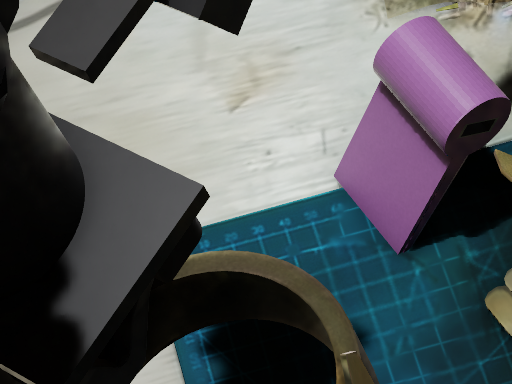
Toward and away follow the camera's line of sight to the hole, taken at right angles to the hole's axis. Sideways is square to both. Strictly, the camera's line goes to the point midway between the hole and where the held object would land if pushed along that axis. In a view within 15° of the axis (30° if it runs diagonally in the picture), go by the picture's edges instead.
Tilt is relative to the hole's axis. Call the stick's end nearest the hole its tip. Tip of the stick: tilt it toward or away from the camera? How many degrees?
Toward, 3.5°
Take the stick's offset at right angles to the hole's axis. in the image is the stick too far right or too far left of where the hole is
too far left
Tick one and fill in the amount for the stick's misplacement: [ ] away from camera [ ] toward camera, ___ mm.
Away from camera, 2 mm
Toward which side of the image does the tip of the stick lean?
Left
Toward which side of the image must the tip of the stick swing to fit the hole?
Right
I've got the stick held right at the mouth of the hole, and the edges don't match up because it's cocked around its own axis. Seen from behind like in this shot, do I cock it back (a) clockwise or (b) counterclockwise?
a
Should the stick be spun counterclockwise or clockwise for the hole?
Clockwise
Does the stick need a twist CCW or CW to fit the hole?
It needs a 10.8° twist CW.
